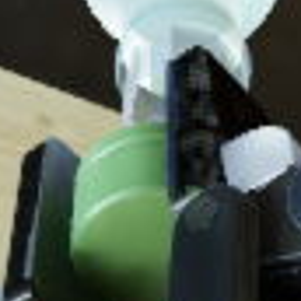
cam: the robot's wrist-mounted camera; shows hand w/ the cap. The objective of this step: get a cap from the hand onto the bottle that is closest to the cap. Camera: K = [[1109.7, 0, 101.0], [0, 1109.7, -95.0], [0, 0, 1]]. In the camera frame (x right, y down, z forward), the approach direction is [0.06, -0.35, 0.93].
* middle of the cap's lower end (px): (157, 187)
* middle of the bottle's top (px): (183, 111)
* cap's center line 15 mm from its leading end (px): (158, 252)
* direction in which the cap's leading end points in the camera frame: [0.04, -0.45, 0.89]
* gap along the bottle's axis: 16 mm
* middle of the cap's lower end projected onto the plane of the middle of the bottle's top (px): (158, 136)

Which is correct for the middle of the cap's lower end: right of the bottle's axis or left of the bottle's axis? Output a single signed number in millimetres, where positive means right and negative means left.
-4

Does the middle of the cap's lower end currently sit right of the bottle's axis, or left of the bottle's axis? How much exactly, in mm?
left, 4 mm

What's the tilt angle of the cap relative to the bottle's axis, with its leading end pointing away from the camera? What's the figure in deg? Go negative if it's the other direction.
-6

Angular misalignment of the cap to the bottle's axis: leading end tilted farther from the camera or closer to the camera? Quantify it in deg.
closer, 6°

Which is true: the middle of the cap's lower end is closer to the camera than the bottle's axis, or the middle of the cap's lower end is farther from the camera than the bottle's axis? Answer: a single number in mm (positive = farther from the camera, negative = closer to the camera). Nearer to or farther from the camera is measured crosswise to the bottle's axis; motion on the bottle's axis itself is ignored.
5

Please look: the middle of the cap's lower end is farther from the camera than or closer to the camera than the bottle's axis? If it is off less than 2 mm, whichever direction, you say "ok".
farther
